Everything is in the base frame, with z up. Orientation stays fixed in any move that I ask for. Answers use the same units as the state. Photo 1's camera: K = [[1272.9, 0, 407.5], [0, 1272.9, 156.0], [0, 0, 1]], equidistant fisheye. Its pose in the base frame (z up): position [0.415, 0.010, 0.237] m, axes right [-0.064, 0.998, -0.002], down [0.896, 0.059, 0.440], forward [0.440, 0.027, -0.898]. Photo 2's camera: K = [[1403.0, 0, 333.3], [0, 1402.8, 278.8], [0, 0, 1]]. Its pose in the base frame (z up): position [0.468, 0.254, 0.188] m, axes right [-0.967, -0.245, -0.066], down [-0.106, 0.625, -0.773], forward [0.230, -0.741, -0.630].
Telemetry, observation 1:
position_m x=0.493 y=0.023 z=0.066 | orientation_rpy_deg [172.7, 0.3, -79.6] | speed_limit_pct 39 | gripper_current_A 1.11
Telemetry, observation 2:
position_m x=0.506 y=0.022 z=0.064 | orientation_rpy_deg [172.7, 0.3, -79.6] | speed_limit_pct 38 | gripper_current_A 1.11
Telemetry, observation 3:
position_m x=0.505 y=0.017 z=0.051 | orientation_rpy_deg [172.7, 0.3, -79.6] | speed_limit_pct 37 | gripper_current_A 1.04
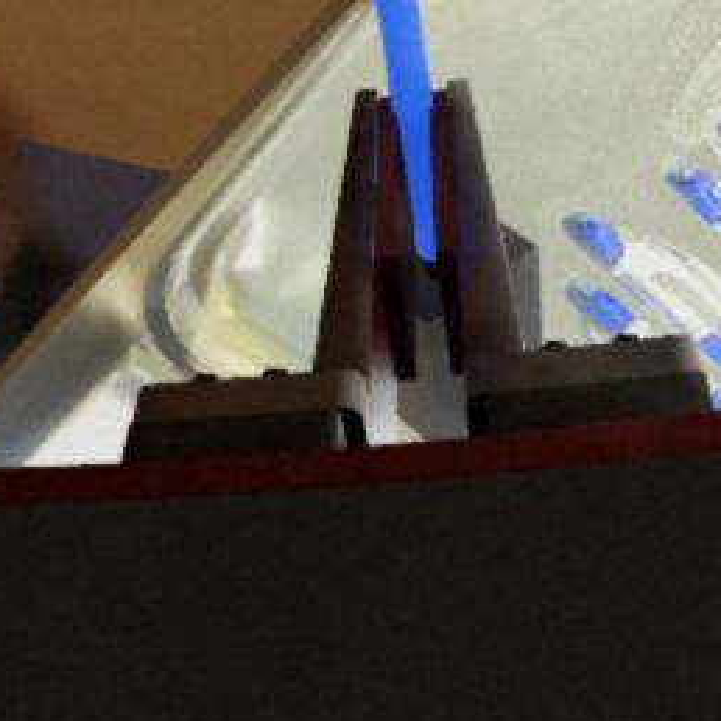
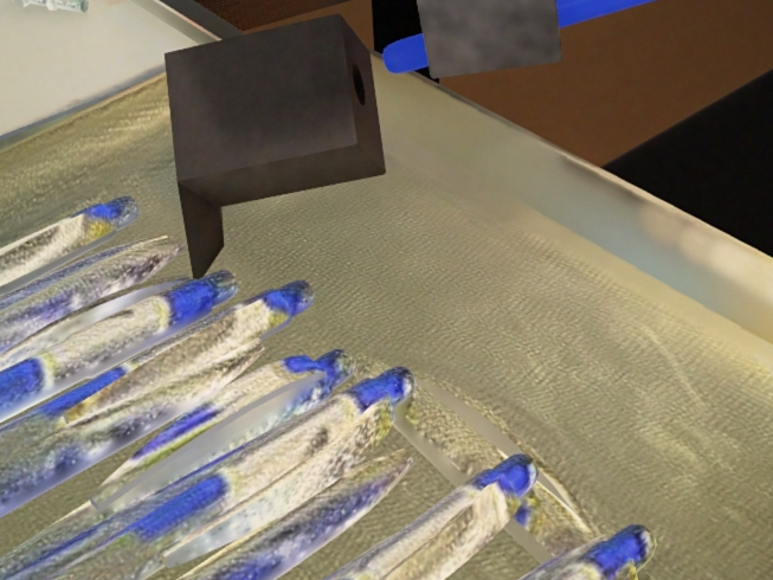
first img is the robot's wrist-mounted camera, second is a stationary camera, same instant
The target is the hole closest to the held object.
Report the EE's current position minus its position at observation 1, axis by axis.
x=0.012 y=-0.006 z=-0.015
